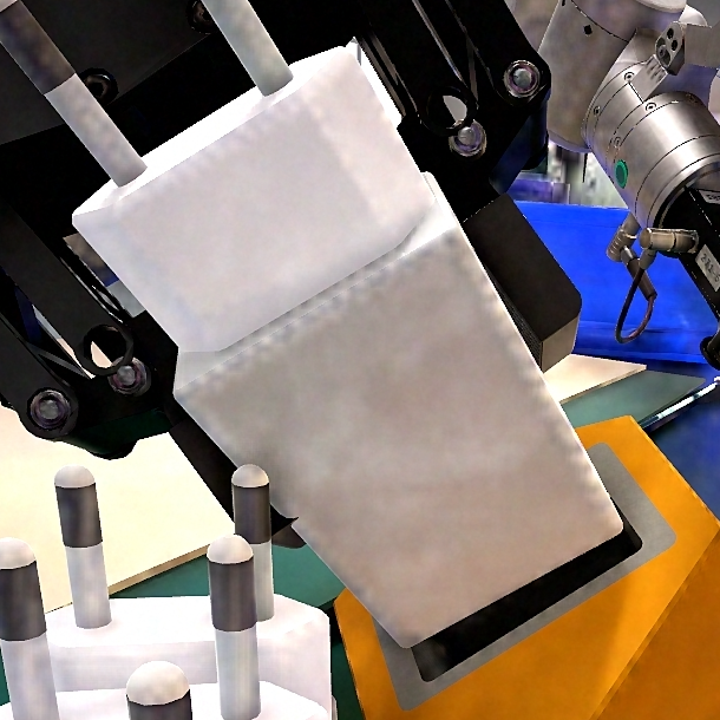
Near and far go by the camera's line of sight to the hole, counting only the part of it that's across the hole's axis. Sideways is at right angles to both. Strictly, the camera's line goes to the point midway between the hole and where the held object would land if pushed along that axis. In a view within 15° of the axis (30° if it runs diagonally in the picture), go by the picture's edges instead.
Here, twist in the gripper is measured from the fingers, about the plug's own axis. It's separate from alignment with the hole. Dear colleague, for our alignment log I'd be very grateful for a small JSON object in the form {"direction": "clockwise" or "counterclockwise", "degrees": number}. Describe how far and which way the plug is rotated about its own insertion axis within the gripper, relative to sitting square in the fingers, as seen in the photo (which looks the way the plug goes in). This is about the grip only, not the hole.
{"direction": "clockwise", "degrees": 11}

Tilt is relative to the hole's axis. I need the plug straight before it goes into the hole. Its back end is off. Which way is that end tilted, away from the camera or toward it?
Away from the camera.

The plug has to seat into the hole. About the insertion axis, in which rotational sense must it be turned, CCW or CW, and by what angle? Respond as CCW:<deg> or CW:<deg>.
CCW:5

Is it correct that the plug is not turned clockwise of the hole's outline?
No

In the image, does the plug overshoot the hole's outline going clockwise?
Yes.
